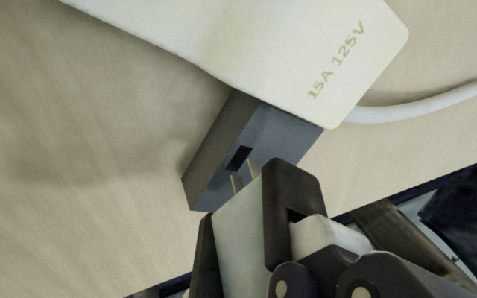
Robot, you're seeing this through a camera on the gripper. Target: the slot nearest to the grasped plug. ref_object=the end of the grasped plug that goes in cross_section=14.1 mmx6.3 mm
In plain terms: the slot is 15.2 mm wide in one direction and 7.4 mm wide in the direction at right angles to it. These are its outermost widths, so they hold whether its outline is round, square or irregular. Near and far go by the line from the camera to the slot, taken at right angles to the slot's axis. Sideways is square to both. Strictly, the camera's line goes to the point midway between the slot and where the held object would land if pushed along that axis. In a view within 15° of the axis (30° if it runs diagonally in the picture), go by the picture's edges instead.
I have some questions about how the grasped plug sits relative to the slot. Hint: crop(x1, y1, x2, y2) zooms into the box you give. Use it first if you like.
crop(180, 120, 330, 270)
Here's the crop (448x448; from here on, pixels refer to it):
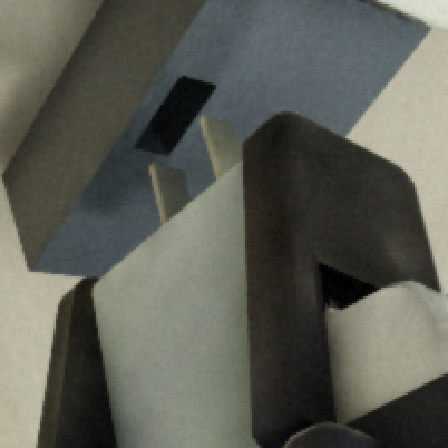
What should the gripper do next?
Swing the grasped plug's rear end 12 degrees right and 7 degrees towards the camera, pivoting on its leading end. Shift the grasped plug 0.9 mm away from the camera. Then slide it straight in.
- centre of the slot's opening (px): x=174, y=117
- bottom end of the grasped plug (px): x=190, y=144
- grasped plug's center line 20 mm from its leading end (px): x=222, y=265
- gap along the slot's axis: 7.6 mm
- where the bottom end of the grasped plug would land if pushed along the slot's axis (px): x=173, y=113
